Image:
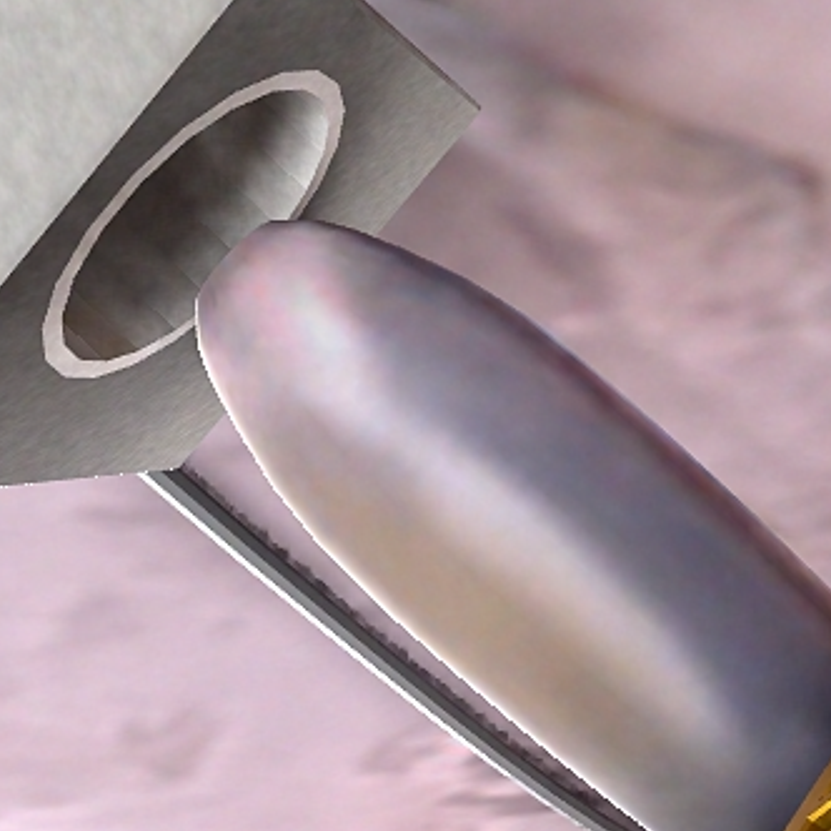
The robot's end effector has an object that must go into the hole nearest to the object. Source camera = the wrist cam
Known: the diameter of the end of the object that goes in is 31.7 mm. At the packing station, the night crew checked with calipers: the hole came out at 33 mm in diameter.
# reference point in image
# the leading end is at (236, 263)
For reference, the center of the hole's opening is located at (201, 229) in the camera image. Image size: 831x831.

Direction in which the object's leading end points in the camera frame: [-0.74, -0.67, -0.12]
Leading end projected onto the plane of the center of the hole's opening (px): (227, 255)

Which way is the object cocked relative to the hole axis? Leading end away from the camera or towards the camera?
Towards

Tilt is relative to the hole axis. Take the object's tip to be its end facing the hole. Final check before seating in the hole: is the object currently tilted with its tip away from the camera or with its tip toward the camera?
It is tilted with its tip 7° toward the camera.

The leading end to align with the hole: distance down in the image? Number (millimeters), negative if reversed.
0

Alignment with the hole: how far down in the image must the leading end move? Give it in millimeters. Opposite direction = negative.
0

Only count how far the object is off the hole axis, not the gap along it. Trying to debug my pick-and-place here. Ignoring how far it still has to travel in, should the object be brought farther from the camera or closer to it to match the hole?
Closer

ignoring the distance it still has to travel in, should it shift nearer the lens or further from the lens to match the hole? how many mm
nearer the lens, 10 mm
